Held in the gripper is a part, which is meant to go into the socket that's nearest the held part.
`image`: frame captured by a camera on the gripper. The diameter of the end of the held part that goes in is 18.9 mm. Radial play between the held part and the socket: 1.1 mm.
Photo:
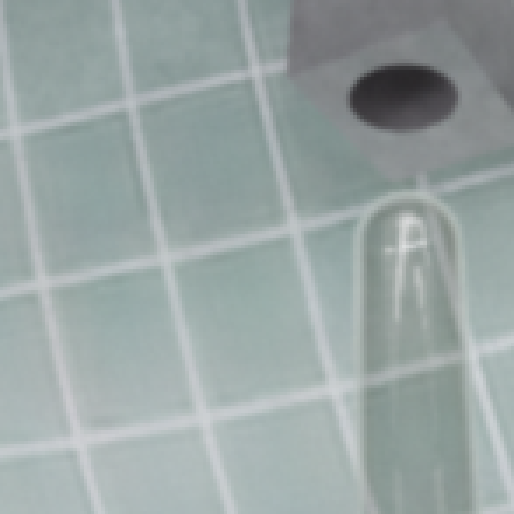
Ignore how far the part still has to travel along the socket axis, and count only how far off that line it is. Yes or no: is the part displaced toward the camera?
No
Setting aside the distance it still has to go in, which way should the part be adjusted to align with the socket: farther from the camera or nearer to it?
Nearer
